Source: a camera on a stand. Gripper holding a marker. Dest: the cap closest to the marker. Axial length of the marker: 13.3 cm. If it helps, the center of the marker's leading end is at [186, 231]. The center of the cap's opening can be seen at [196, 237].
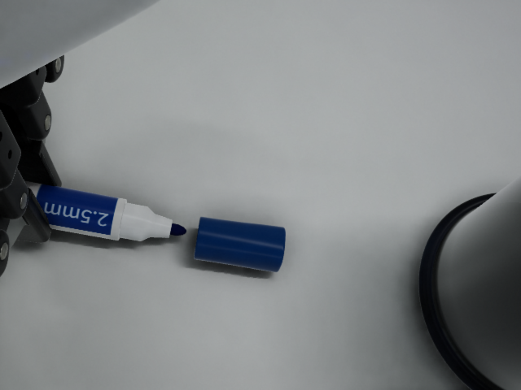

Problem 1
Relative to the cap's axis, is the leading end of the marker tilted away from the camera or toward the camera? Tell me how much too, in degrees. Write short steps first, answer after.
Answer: If it were straight, the marker would be seen about 91° from end-on
It's seen about 87° from end-on
Its back end leans 91 - 87 = 4° toward the camera, so its leading end points away from the camera
=> Away, 4 deg
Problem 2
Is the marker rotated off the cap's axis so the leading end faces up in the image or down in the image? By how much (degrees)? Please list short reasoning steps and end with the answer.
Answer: Leading end at [186, 231]
30 mm back along its center line: [106, 217]
If it were straight, that would be at [106, 220]
The difference has a component of 3.0 px up in the image
At about 2.69 px/mm, that's 3.0 / 2.69 = 1.1 mm
Its back end leans asin(1.1 / 30) = 2° that way, so its leading end points down in the image
=> Down, 2 deg
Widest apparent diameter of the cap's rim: 37 px
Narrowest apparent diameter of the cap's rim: 0 px
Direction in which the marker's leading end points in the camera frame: [0.97, 0.19, 0.15]
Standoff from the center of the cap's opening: 4.2 mm
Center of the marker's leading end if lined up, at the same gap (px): [185, 236]
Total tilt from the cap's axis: 4 deg
